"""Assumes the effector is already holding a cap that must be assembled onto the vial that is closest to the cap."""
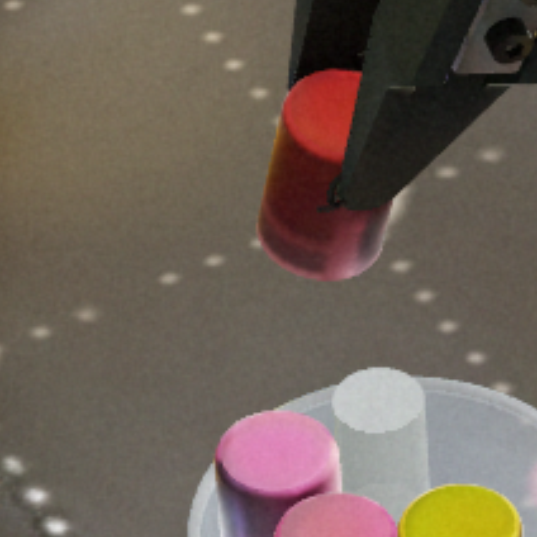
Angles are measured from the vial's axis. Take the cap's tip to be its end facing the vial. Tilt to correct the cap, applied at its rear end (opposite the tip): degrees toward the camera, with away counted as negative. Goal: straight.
-4.6°
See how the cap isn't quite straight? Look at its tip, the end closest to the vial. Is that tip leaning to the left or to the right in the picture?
Left
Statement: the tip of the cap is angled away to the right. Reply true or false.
false
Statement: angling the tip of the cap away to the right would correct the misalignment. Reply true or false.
true
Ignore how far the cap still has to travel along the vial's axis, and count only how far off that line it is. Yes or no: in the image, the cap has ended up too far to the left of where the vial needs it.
Yes
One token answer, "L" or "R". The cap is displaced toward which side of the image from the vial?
L
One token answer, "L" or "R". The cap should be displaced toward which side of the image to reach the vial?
R
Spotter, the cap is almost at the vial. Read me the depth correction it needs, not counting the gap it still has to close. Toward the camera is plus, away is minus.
-1.9 mm
